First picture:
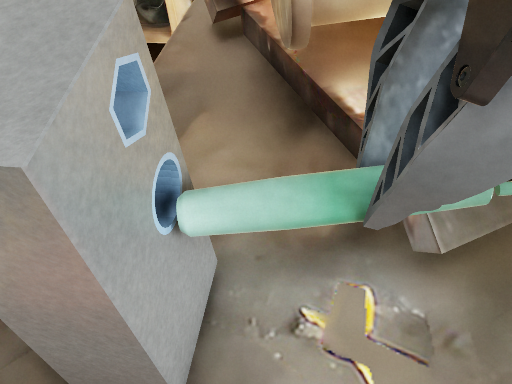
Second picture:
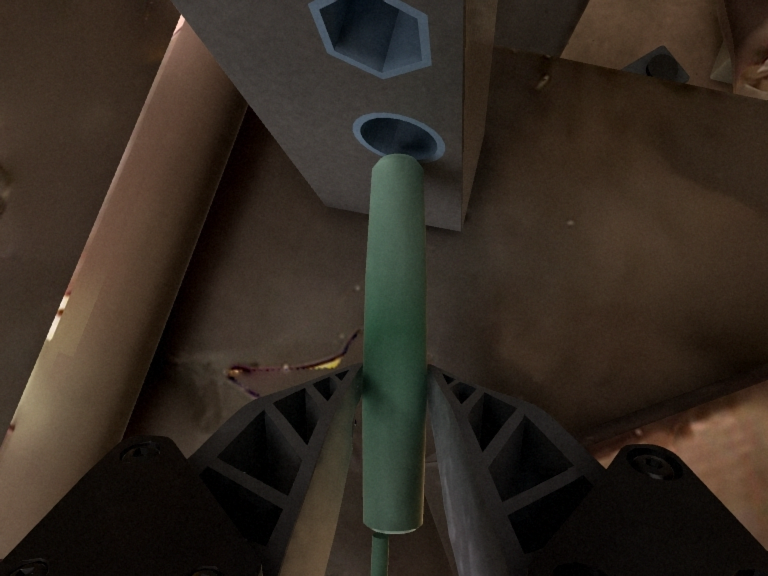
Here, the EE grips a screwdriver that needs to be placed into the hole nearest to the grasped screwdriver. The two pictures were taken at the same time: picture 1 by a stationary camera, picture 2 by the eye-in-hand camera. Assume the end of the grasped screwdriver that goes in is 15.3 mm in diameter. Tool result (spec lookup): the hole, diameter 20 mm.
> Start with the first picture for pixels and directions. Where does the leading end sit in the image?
(176, 214)

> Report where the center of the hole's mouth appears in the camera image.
(168, 193)

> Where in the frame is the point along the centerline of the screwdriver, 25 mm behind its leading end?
(258, 206)

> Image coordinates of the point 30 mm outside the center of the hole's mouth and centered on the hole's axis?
(268, 200)

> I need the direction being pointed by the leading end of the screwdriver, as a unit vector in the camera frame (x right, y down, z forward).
[-0.99, 0.10, 0.05]

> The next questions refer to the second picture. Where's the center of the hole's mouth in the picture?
(398, 140)

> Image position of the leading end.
(397, 159)

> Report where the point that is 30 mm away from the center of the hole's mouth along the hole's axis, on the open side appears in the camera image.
(369, 252)

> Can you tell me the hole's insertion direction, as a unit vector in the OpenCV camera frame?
[0.24, -0.96, 0.16]

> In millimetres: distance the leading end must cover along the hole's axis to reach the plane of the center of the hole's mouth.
0.9 mm

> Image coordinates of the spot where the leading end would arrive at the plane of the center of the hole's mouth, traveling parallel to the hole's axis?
(398, 156)

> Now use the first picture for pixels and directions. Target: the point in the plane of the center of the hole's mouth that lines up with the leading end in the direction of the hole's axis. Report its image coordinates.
(174, 214)

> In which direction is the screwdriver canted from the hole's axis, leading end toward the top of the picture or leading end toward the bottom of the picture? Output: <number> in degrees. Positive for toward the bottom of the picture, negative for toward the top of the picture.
10

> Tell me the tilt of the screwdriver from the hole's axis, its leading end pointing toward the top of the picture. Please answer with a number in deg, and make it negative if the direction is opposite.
-10

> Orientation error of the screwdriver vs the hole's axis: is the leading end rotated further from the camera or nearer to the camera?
Nearer

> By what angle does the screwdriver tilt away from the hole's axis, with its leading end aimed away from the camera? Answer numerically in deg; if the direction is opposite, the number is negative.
-8

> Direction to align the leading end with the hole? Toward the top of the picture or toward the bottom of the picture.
Up

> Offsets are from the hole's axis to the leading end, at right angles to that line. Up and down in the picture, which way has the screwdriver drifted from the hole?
Down

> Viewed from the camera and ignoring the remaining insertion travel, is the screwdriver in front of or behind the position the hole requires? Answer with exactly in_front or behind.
behind

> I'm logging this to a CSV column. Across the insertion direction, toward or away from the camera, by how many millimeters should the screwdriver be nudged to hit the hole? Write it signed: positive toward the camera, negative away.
6.4

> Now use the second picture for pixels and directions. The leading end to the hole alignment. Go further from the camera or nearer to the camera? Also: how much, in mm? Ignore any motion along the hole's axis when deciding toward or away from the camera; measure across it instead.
8.8 mm nearer

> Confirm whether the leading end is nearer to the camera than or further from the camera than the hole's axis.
Further
